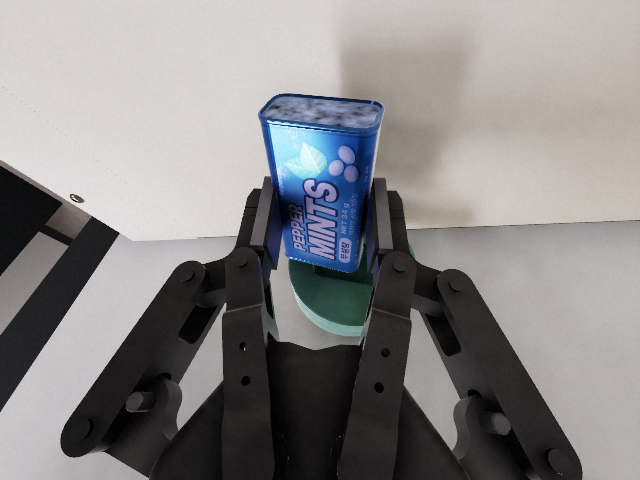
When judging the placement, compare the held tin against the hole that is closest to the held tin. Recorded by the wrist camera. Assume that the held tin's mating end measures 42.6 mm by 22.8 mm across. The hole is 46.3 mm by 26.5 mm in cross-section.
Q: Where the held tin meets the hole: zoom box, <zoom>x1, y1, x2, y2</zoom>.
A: <zoom>180, 40, 500, 360</zoom>
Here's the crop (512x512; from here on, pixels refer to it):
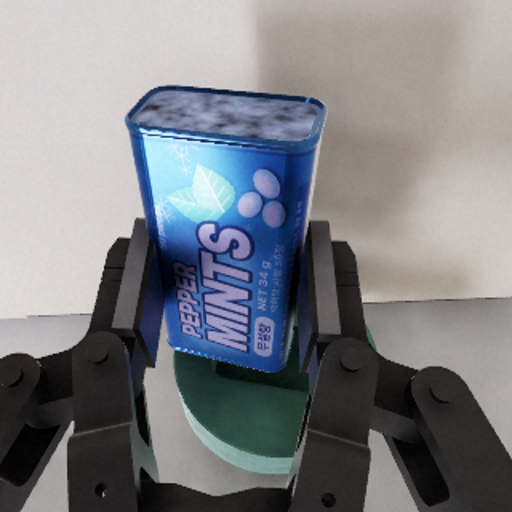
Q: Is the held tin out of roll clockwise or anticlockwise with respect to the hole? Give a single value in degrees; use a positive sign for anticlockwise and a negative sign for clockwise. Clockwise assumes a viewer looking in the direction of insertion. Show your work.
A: Across its leading end, its midline runs from (172, 323) to (290, 349)
Matched to the hole, that would run from (170, 326) to (291, 345)
So it's rolled about 5° clockwise
Answer: -5
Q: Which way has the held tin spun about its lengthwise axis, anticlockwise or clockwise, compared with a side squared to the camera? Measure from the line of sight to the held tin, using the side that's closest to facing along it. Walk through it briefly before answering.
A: Across its leading end, its midline runs from (172, 323) to (290, 349)
Square to the camera, that would run from (168, 335) to (291, 336)
So it's rolled about 16° clockwise
Answer: clockwise
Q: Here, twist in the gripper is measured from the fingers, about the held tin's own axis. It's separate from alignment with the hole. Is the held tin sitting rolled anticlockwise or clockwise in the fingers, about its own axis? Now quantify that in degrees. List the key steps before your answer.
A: Across its leading end, its midline runs from (172, 323) to (290, 349)
Square in the fingers, that would run from (169, 333) to (291, 338)
So it's rolled about 13° clockwise
Answer: clockwise, 13 deg
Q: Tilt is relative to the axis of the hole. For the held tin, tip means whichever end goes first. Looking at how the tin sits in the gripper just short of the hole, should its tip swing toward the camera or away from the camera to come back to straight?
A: Its tip should swing 10° away from the camera.
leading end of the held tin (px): (229, 336)
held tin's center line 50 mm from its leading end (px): (230, 216)
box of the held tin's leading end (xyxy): [167, 304, 292, 372]
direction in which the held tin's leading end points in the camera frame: [0.01, 0.65, 0.76]
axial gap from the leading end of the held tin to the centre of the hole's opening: 13.1 mm
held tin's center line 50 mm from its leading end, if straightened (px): (229, 239)
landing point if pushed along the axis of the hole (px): (230, 353)
